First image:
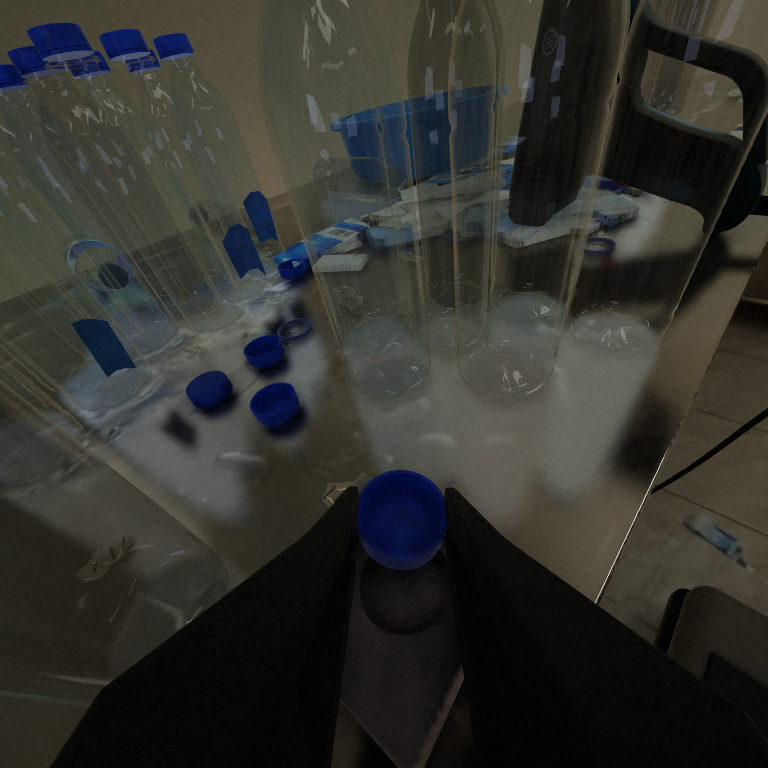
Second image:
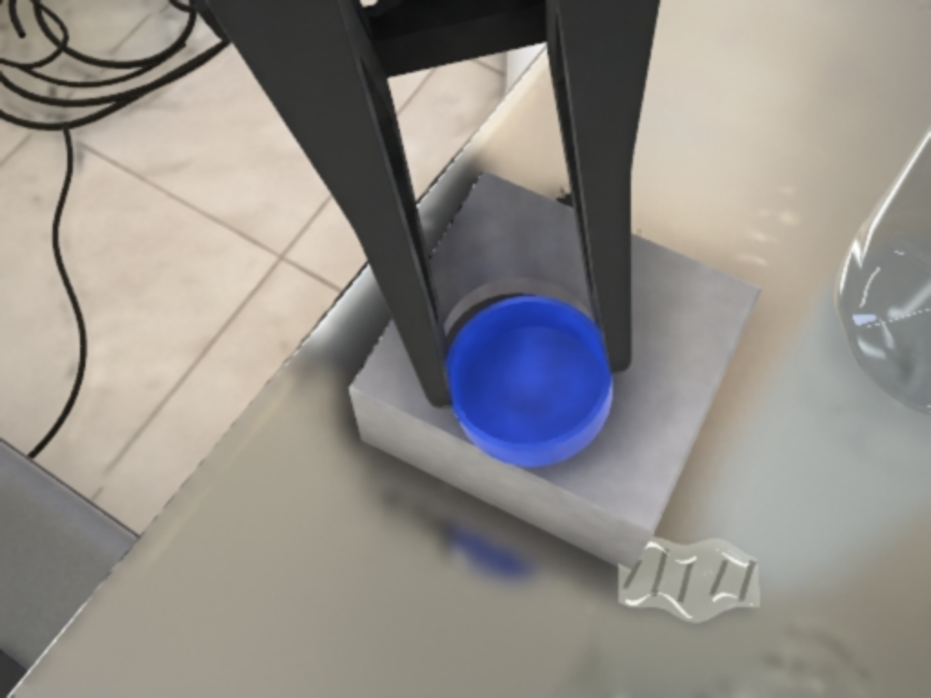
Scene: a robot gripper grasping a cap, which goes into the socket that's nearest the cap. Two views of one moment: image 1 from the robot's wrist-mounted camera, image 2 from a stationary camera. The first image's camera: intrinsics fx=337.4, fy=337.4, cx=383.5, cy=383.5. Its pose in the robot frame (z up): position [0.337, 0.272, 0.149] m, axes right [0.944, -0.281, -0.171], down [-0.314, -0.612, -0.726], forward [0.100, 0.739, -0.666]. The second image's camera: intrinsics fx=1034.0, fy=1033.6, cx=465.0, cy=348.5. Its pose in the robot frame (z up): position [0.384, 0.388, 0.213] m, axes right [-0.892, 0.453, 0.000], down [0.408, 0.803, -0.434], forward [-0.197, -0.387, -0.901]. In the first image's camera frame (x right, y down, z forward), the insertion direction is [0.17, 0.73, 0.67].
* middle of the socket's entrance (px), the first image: (403, 575)
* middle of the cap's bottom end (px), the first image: (400, 525)
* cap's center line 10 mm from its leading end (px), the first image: (401, 511)
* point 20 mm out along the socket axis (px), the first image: (394, 551)
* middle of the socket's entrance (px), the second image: (520, 348)
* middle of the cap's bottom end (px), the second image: (533, 393)
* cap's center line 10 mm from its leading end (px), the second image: (527, 372)
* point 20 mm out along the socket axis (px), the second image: (526, 300)
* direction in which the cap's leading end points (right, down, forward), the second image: [0.15, 0.41, 0.90]
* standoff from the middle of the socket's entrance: 7.7 mm
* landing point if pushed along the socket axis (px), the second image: (530, 409)
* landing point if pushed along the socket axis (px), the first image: (403, 534)

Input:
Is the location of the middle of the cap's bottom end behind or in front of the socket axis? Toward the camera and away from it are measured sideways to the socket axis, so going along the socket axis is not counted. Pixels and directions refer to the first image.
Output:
behind

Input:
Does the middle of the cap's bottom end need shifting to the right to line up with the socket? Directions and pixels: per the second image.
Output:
no

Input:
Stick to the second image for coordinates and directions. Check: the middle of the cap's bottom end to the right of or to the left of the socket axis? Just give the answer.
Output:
right

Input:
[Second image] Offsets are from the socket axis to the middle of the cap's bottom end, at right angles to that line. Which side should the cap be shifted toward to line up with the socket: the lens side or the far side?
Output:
the far side

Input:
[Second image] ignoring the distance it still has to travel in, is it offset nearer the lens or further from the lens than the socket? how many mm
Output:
nearer the lens, 12.7 mm
